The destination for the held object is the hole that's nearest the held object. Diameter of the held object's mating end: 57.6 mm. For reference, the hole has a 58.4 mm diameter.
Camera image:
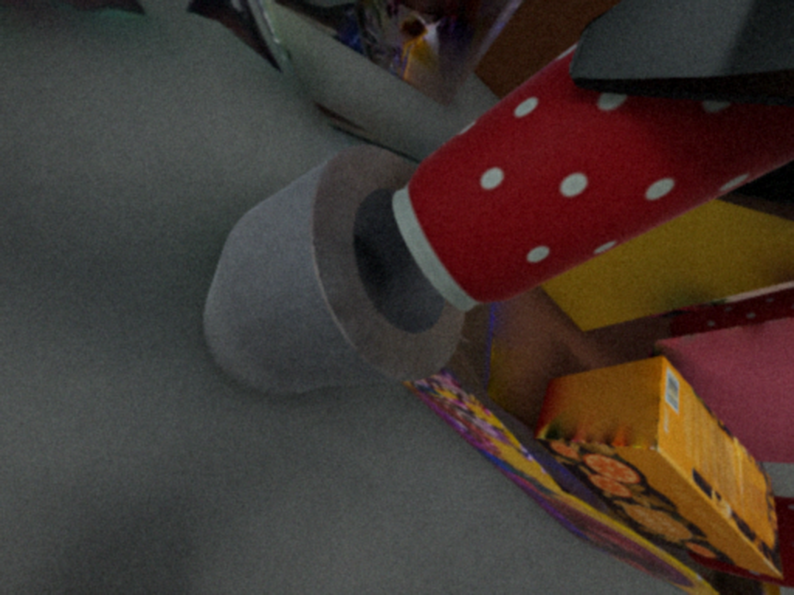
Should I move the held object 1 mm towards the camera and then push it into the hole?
Not yet. Tilt the held object's back end 13° down in the image and 13° towards the camera, pivoting on its leading end. Then make that move, and push it straight in.
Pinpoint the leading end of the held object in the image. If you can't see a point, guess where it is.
(436, 249)
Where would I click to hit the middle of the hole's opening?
(406, 260)
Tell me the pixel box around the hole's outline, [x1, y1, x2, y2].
[353, 188, 446, 333]
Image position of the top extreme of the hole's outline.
(384, 188)
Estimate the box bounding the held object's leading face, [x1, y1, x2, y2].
[392, 190, 473, 311]
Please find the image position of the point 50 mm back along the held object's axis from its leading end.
(566, 168)
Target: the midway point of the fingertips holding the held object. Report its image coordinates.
(602, 88)
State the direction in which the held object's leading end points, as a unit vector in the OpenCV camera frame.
[-0.78, 0.45, 0.44]
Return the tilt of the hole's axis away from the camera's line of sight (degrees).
55°
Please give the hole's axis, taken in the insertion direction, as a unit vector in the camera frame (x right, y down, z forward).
[-0.77, 0.19, 0.61]
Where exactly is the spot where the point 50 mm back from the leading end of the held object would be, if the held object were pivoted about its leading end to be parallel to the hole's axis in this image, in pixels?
(578, 203)
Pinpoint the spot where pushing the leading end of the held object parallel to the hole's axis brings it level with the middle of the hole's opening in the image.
(407, 258)
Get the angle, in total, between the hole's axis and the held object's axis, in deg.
18°
